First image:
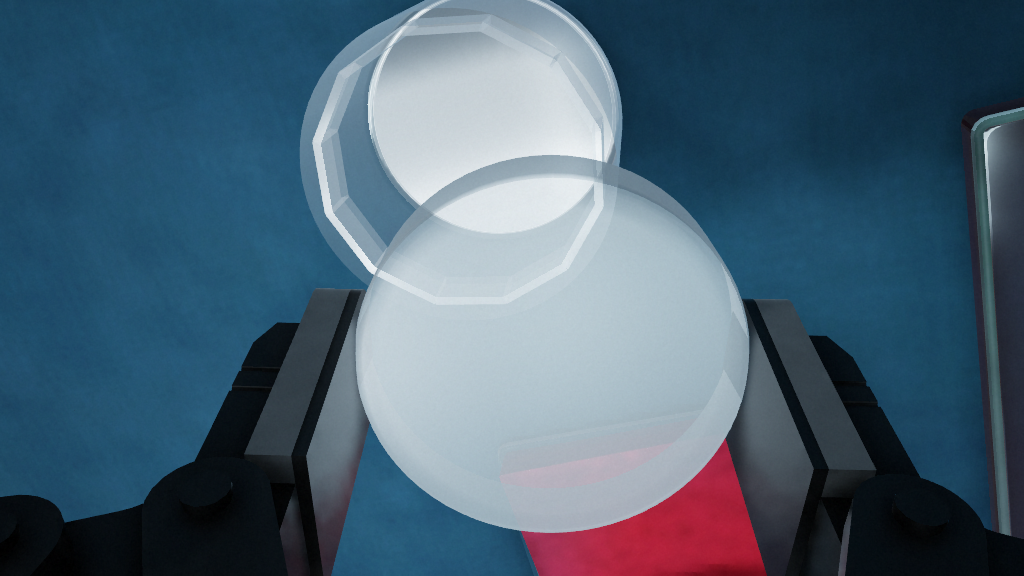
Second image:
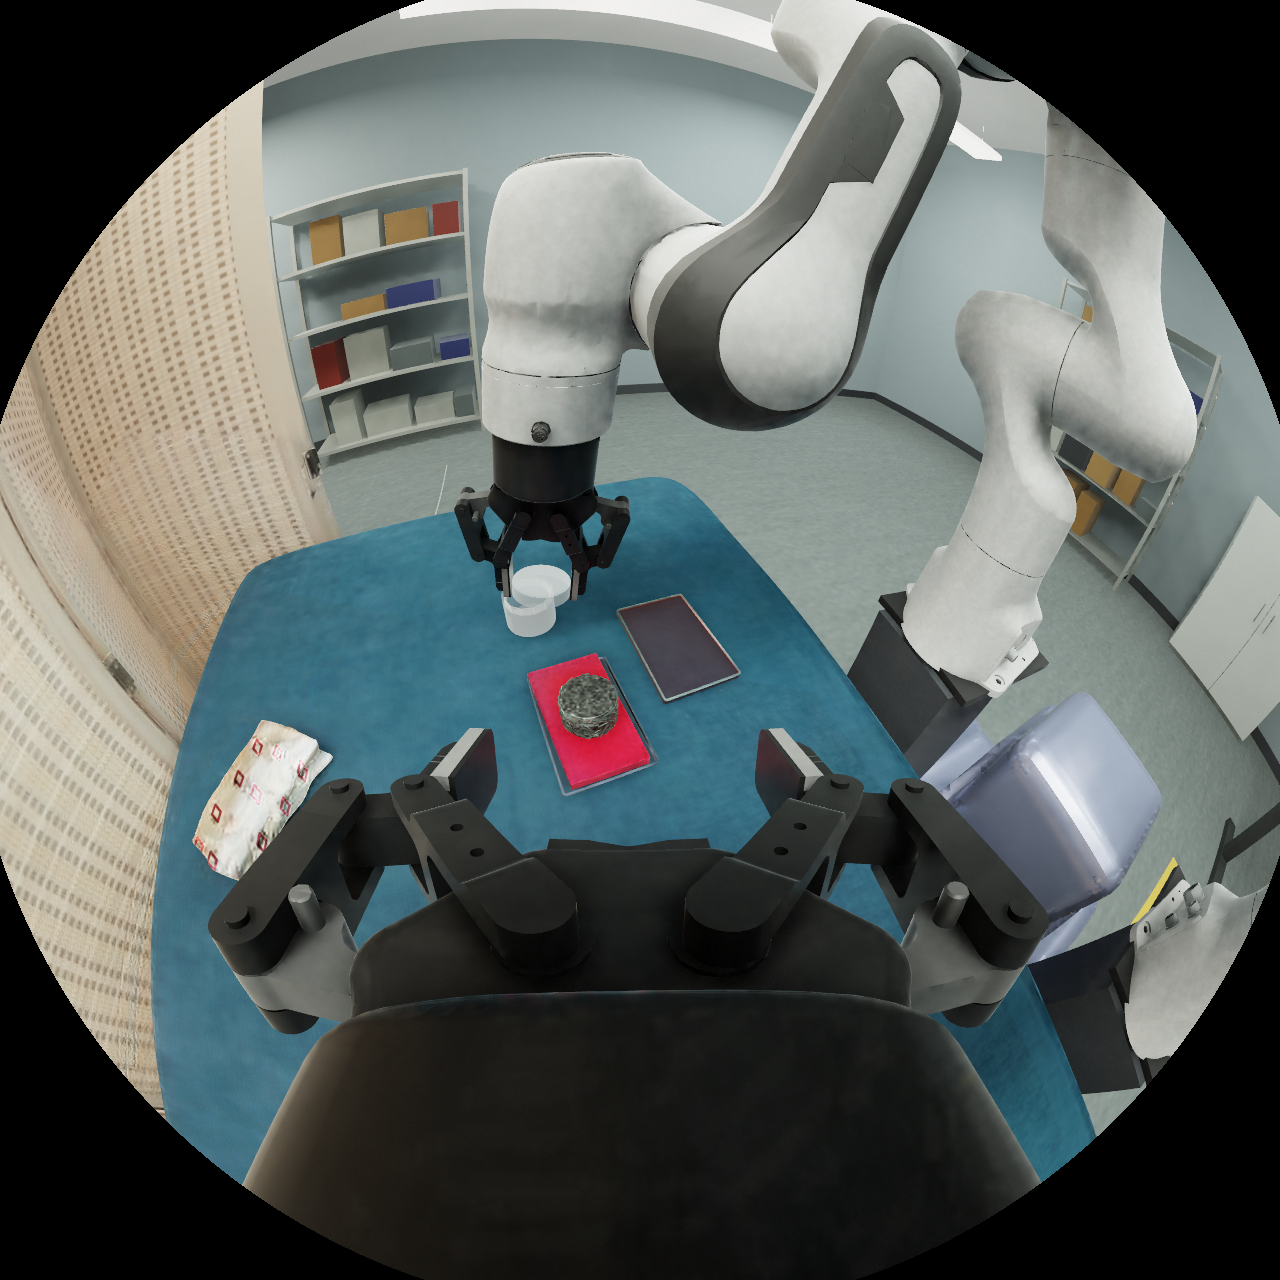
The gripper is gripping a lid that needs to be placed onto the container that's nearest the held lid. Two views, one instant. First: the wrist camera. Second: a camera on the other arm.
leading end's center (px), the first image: [549, 334]
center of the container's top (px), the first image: [457, 174]
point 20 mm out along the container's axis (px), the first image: [429, 218]
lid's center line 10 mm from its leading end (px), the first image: [550, 363]
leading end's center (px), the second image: [541, 591]
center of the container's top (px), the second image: [527, 593]
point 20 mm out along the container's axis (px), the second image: [524, 577]
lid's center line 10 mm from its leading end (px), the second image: [541, 582]
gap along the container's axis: 1.71 cm
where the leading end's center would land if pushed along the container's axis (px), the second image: [543, 605]
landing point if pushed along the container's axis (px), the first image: [559, 286]
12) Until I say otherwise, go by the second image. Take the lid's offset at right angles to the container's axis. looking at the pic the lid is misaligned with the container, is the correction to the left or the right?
to the left
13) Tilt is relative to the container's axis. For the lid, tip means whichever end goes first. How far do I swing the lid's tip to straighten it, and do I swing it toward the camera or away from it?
3°, away from the camera
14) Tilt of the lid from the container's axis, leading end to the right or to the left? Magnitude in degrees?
left, 7°
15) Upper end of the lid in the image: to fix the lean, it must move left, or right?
left
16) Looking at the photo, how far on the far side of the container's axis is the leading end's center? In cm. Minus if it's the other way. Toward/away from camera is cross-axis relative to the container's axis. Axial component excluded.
-2.11
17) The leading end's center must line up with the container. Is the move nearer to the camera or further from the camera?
further
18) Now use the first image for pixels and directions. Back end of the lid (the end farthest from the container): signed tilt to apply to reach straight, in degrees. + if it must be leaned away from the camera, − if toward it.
6°
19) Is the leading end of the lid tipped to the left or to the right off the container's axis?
left
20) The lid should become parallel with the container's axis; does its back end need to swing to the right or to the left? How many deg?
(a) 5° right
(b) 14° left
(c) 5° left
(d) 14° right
c
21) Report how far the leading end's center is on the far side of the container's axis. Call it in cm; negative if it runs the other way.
1.19
